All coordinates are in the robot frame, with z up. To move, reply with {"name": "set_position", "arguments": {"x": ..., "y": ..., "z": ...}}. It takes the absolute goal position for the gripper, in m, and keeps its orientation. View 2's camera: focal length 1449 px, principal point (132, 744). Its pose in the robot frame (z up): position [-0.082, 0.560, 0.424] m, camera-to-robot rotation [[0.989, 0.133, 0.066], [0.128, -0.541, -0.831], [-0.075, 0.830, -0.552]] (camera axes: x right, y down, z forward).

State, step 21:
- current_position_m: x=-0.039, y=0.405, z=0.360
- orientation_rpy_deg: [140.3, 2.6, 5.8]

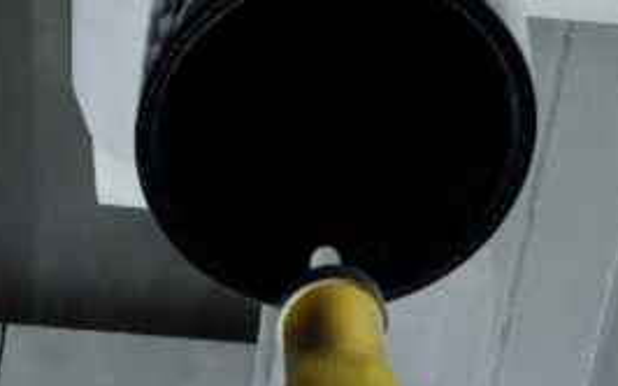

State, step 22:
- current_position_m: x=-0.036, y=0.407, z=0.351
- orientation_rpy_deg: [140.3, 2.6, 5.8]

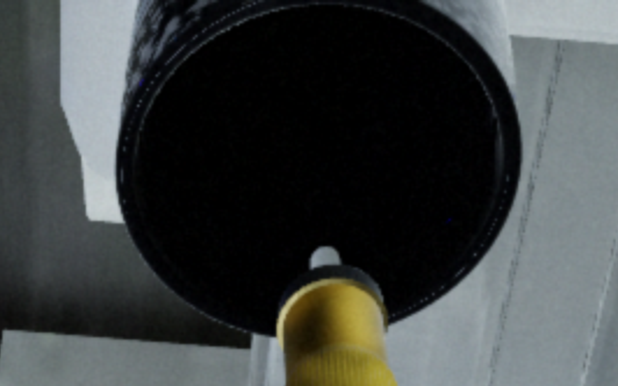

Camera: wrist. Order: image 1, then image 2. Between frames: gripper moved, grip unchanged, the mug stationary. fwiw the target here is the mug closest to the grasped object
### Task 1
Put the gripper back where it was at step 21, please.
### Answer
{"name": "set_position", "arguments": {"x": -0.039, "y": 0.405, "z": 0.360}}

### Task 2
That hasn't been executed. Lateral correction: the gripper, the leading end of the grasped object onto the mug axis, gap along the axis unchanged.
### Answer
{"name": "set_position", "arguments": {"x": -0.035, "y": 0.392, "z": 0.351}}

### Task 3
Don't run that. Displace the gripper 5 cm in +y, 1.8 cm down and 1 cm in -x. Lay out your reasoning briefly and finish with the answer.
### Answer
Now at x=-0.036, y=0.407, z=0.351
Move by x=-0.010, y=0.050, z=-0.018
x: -0.036 - 0.010 = -0.046
y: 0.407 + 0.050 = 0.457
z: 0.351 - 0.018 = 0.333
So: {"name": "set_position", "arguments": {"x": -0.046, "y": 0.457, "z": 0.333}}
